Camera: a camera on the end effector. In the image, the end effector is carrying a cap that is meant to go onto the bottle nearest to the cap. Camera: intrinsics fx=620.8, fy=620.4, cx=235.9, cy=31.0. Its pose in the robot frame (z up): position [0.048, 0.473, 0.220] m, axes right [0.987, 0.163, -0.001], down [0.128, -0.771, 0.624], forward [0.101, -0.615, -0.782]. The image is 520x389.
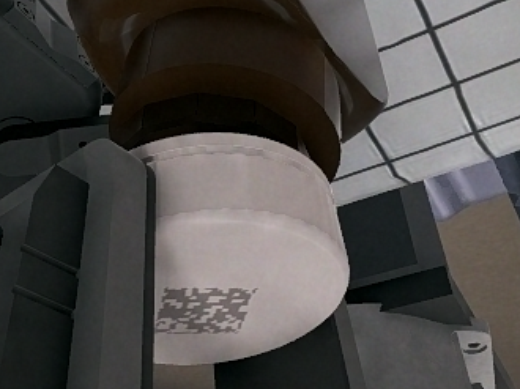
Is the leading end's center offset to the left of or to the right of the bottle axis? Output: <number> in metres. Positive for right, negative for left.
-0.0003
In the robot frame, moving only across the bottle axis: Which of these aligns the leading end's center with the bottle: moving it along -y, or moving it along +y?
-y
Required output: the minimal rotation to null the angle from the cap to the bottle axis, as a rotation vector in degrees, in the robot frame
[1, -6, 0]
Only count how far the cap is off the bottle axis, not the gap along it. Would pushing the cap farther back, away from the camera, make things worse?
No
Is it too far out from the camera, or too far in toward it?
Too far in toward the camera, 2.3 mm.
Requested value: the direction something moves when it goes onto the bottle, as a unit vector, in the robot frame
[0.00, 0.00, -1.00]
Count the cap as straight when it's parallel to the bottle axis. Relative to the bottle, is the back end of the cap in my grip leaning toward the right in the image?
Yes
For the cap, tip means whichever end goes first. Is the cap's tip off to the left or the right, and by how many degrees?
The left, 6°
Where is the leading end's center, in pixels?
(204, 219)
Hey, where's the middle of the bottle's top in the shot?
(207, 187)
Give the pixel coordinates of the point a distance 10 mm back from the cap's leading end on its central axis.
(208, 283)
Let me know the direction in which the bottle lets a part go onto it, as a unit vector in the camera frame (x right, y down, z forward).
[0.00, -0.62, 0.78]
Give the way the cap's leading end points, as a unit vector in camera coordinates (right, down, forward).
[-0.11, -0.63, 0.77]
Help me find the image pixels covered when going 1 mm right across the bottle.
6.2
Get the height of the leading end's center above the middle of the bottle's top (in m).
0.0077
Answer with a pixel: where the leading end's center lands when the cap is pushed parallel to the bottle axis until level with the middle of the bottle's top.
(206, 178)
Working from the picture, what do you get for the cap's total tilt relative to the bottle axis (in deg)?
6
